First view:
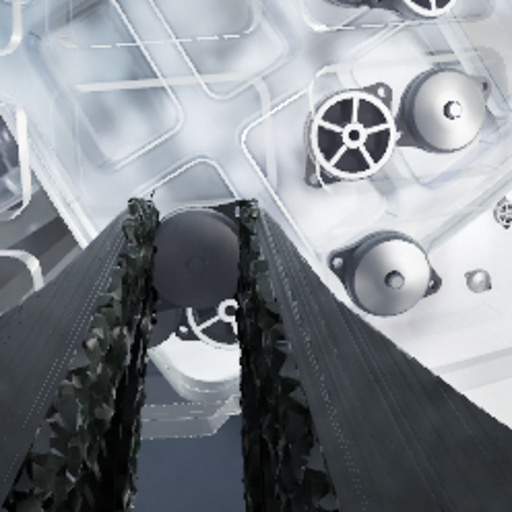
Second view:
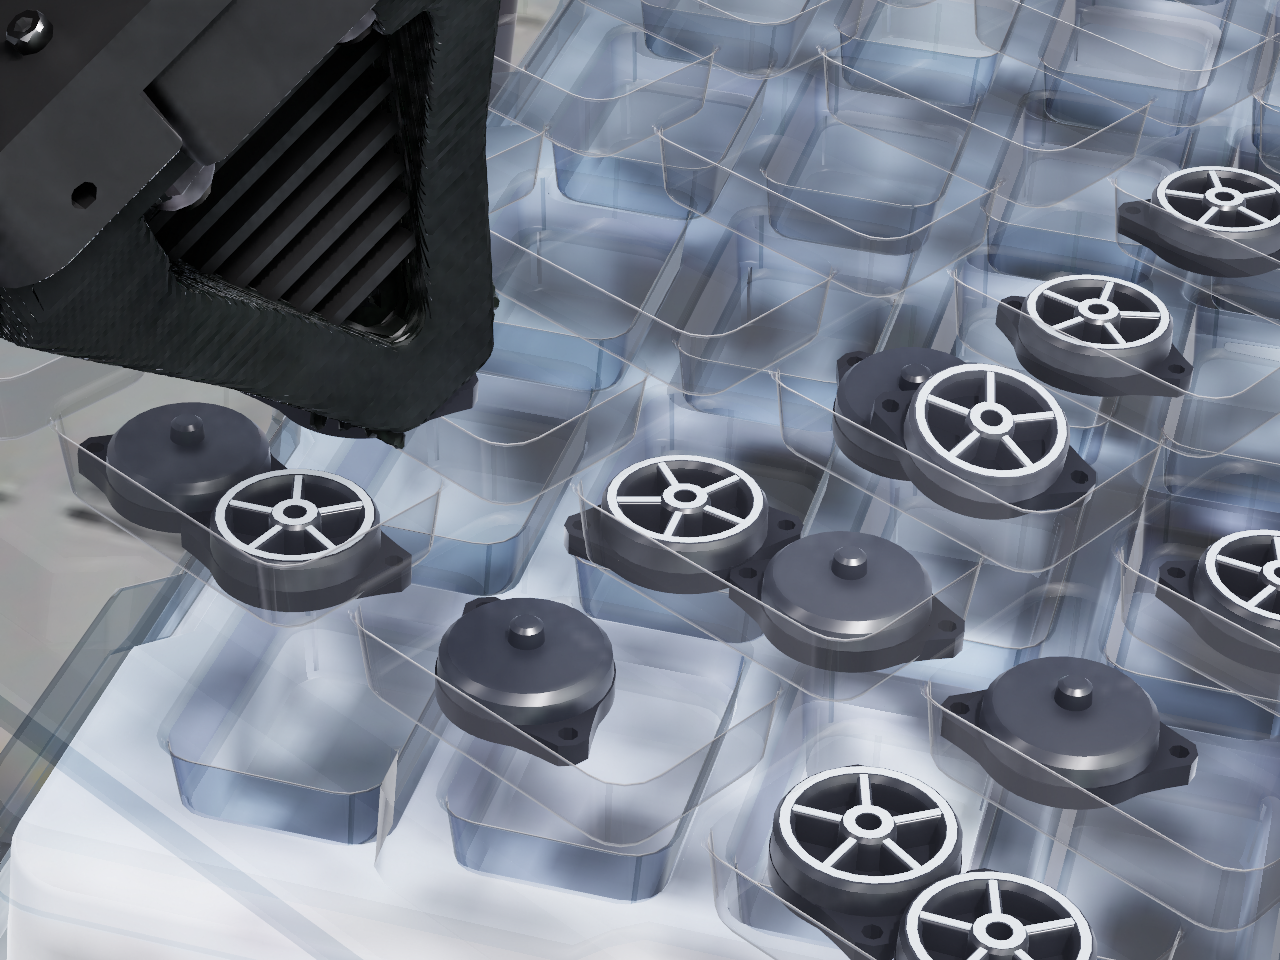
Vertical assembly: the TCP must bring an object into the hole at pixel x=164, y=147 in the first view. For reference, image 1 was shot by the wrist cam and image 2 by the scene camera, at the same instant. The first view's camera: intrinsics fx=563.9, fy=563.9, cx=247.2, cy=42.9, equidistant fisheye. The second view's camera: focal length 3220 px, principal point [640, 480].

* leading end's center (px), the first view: [197, 254]
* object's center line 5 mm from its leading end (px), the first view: [197, 260]
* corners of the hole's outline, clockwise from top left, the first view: [51, 84], [269, 68], [281, 206], [63, 221]
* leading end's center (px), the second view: [357, 392]
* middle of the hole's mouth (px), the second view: [461, 335]
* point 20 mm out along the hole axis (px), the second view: [462, 186]
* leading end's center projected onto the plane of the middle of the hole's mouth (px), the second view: [358, 416]
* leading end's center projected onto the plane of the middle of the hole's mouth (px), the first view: [197, 250]
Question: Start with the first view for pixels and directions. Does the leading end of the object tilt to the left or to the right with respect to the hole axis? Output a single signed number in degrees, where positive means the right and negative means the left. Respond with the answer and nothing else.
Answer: -1
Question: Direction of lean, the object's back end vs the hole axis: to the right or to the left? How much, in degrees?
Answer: 1° right
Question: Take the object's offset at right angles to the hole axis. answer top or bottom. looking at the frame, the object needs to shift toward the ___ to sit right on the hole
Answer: top
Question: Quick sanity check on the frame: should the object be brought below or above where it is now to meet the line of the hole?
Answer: Above
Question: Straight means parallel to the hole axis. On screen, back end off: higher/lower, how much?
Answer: Higher, 2°
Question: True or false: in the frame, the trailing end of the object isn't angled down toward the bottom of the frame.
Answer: True
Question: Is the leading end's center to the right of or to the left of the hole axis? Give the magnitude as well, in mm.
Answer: 6 mm right
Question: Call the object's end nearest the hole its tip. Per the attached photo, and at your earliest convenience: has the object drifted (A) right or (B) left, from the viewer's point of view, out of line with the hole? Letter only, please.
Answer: A
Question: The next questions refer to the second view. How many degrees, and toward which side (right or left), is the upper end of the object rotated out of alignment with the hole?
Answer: 2° to the right
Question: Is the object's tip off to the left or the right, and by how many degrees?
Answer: The left, 2°
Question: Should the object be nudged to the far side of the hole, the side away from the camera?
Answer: Yes
